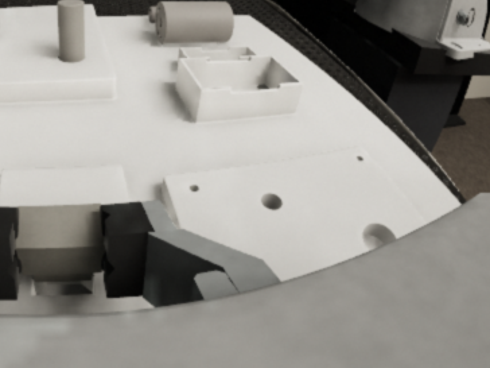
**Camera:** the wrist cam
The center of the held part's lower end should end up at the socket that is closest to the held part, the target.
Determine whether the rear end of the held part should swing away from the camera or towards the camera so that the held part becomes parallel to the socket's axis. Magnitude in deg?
away, 8 degrees

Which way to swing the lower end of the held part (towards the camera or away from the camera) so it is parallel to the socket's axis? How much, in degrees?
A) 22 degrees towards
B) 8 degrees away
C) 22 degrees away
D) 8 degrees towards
D
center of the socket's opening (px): (62, 281)
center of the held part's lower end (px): (62, 269)
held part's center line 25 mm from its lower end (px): (59, 227)
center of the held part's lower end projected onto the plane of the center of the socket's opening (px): (63, 276)

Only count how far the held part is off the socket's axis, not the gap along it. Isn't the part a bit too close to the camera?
No

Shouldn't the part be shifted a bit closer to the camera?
Yes
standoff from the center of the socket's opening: 4 mm
